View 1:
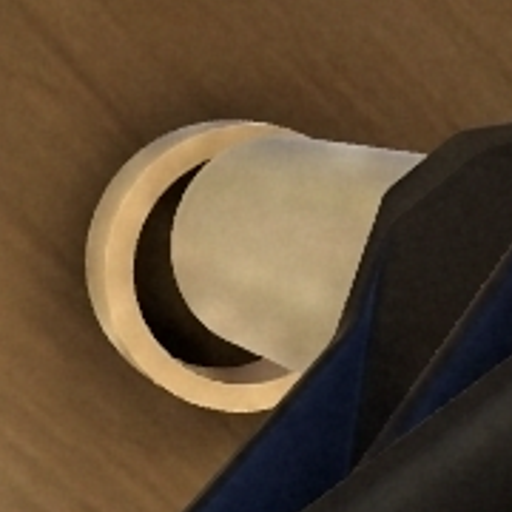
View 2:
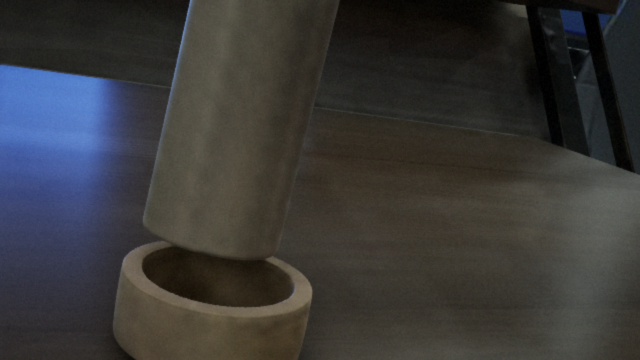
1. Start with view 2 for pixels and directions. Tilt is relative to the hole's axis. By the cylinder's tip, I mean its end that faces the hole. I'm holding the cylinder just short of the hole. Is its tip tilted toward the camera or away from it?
Toward the camera.
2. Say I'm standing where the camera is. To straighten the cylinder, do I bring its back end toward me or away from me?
Toward
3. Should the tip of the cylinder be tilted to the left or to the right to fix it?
The tip should be tilted to the right.
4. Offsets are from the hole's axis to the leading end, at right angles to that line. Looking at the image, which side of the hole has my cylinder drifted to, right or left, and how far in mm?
Left, 3.3 mm
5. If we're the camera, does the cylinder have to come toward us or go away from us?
toward us
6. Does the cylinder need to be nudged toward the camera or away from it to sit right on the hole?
Toward it
